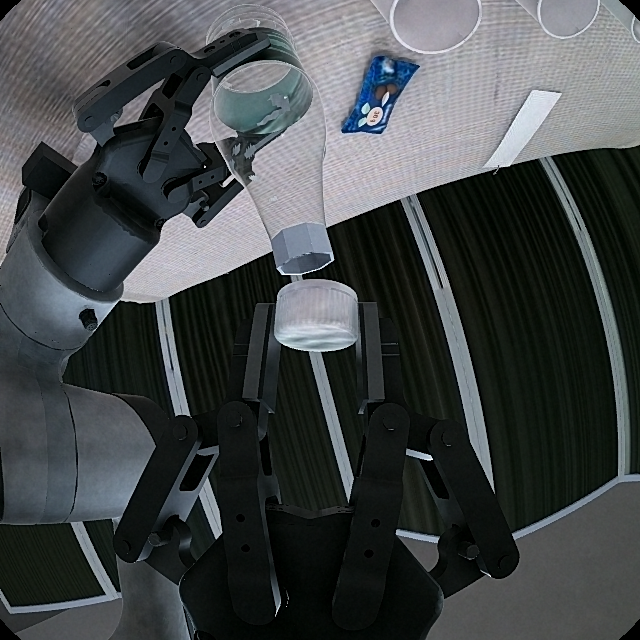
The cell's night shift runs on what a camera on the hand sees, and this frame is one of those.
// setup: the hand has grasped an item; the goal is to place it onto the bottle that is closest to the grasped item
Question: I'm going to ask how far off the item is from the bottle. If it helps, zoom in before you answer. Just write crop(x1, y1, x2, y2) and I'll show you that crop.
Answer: crop(260, 170, 430, 340)
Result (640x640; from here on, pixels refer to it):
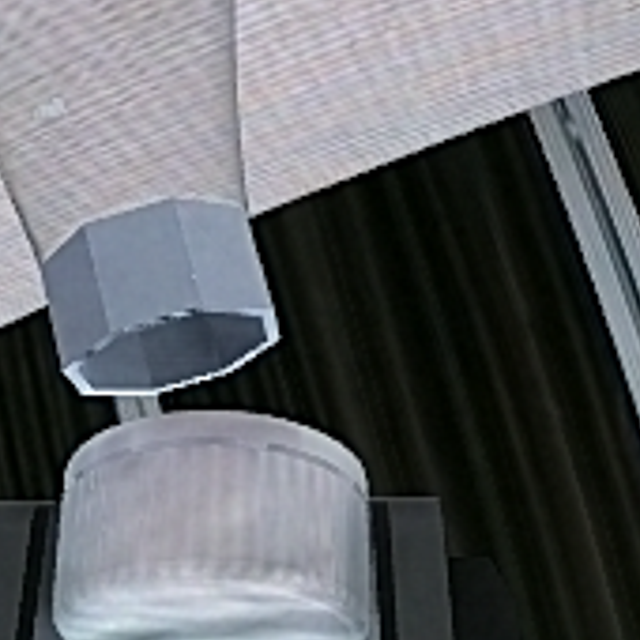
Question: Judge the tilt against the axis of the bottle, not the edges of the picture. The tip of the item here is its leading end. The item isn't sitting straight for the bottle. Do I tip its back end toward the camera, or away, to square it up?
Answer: Away
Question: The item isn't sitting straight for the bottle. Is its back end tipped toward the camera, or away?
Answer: Toward
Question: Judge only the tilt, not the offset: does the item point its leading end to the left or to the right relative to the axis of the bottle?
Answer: Right
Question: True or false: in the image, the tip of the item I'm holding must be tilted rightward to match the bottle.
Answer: False
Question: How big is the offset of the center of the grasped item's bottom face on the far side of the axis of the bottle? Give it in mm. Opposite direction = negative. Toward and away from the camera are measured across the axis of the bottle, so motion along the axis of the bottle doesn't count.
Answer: -7.8
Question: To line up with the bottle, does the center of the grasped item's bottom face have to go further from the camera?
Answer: Yes
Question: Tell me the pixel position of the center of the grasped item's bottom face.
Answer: [215, 486]
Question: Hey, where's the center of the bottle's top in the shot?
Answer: [174, 354]
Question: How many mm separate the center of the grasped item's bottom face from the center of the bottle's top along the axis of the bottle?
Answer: 18.1 mm
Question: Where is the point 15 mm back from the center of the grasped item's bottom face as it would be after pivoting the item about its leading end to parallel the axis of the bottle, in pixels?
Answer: [251, 625]
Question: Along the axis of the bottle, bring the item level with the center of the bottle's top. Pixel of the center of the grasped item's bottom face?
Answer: [174, 329]
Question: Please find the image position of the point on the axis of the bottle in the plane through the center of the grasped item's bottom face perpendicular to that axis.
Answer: [212, 503]
